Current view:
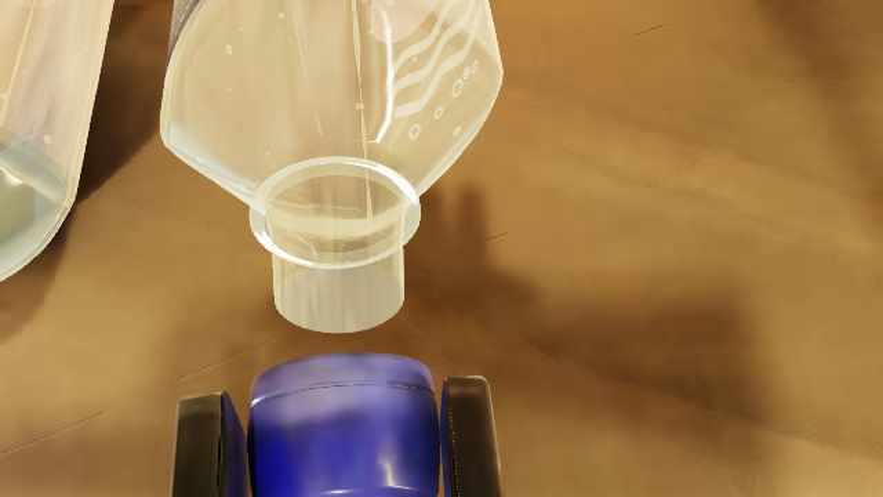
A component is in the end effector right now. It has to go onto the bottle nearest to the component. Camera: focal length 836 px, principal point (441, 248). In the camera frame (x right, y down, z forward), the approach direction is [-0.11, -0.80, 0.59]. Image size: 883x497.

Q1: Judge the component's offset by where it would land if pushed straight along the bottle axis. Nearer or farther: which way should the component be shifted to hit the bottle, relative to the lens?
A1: Nearer
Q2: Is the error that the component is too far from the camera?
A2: Yes
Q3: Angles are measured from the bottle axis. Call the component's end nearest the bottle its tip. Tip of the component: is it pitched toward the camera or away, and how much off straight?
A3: Toward, 14°
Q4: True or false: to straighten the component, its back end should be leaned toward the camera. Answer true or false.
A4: true
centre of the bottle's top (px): (340, 299)
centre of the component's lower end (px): (342, 376)
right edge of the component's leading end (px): (430, 371)
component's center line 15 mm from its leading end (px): (346, 468)
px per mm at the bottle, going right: 5.7
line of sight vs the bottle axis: 56°
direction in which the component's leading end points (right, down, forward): [-0.09, -0.92, 0.39]
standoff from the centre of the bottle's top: 14.3 mm
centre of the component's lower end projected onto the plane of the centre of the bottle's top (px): (338, 305)
